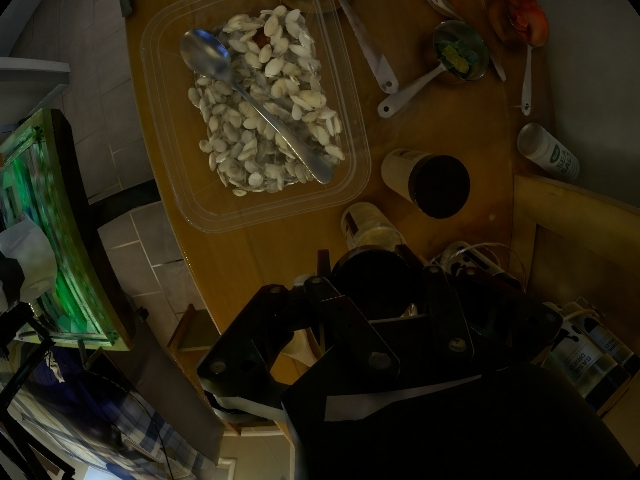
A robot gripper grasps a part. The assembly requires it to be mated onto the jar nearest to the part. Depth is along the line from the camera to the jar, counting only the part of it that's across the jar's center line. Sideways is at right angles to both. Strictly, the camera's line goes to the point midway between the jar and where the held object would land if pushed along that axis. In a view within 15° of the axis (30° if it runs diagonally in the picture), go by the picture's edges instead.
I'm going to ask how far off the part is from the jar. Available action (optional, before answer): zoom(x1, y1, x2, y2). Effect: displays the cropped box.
zoom(240, 150, 460, 370)
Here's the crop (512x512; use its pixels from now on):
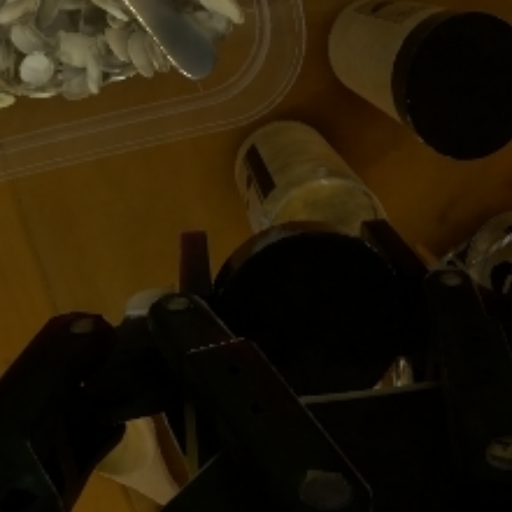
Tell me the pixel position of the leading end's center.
(300, 311)
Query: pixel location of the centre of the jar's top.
(336, 258)
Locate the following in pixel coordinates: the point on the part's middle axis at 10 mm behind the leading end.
(310, 327)
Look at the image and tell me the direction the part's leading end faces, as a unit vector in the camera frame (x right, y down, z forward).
[-0.05, -0.19, 0.98]
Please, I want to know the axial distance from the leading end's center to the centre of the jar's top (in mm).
39.7 mm
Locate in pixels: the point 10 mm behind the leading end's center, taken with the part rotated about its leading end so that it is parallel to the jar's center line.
(309, 335)
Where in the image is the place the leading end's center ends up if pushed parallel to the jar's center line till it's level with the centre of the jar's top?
(271, 241)
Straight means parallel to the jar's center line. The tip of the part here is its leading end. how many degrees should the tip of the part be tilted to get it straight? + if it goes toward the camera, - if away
+9.7°
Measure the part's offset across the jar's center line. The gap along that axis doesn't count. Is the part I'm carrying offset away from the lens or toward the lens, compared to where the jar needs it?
It's offset toward the lens.
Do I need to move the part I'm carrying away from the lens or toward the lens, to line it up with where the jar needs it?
I need to move it away from the lens.
